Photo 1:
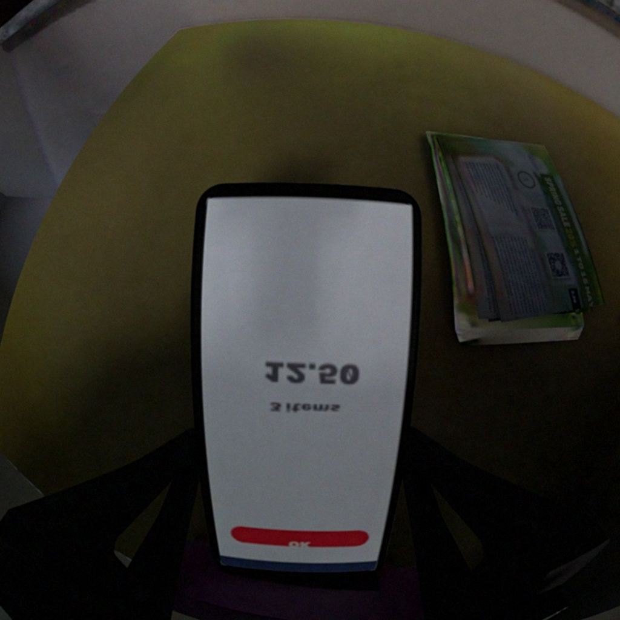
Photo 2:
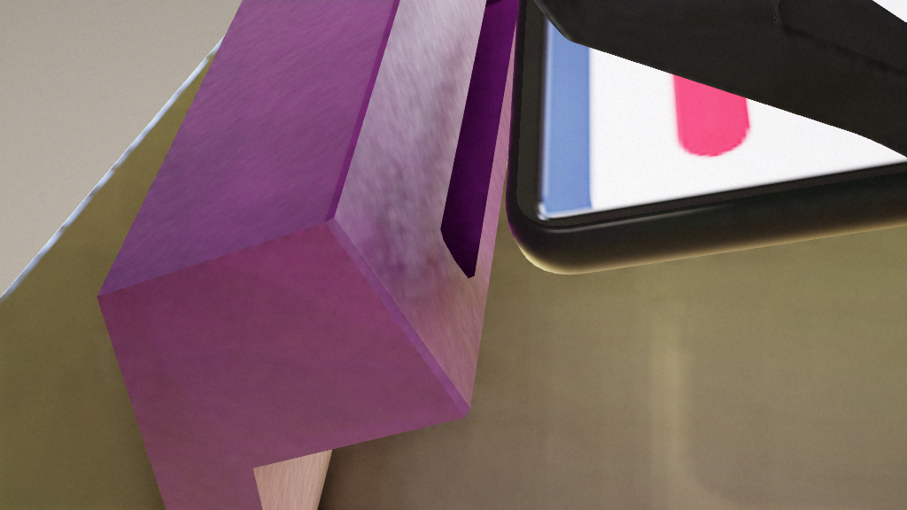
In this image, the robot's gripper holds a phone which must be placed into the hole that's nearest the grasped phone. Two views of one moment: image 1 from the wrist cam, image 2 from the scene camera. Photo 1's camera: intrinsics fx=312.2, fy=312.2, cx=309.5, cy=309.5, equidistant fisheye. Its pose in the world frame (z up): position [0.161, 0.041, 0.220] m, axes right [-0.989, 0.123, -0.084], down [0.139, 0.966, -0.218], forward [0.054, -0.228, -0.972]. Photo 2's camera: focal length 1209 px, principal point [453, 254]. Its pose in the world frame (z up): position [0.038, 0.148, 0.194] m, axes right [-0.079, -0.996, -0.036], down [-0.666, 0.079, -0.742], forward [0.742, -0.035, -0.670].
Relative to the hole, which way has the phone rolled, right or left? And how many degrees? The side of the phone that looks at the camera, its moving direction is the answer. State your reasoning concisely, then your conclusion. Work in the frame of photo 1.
Across its leading end, its midline runs from [225, 566] to [371, 571]
Matched to the hole, that would run from [226, 561] to [371, 576]
So it's rolled about 6° right
=> Right, 6°
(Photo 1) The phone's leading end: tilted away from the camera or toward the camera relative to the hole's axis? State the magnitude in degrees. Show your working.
Leading end at [297, 572]
50 mm back along its center line: [299, 492]
If it were straight, that would be at [299, 508]
The difference has a component of 17.1 px away from the camera
At about 1.91 px/mm, that's 17.1 / 1.91 = 9.0 mm
Its tail end leans asin(9.0 / 50) = 10° that way, so its leading end points toward the camera
=> Toward, 10°
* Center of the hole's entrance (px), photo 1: [298, 577]
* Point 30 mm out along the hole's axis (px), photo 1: [299, 545]
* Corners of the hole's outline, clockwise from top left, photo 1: [221, 555], [381, 574], [381, 590], [215, 570]
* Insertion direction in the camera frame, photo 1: [-0.04, 0.97, 0.22]
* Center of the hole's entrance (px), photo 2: [487, 90]
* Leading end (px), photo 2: [516, 79]
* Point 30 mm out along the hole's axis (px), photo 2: [677, 22]
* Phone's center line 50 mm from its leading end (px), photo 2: [864, 11]
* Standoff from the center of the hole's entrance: 4.8 mm
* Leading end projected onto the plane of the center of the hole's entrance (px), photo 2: [487, 90]
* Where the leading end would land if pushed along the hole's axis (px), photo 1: [297, 577]
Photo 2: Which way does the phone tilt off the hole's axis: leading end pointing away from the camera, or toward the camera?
Toward
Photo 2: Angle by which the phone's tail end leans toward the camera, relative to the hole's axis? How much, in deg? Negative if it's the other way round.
-6
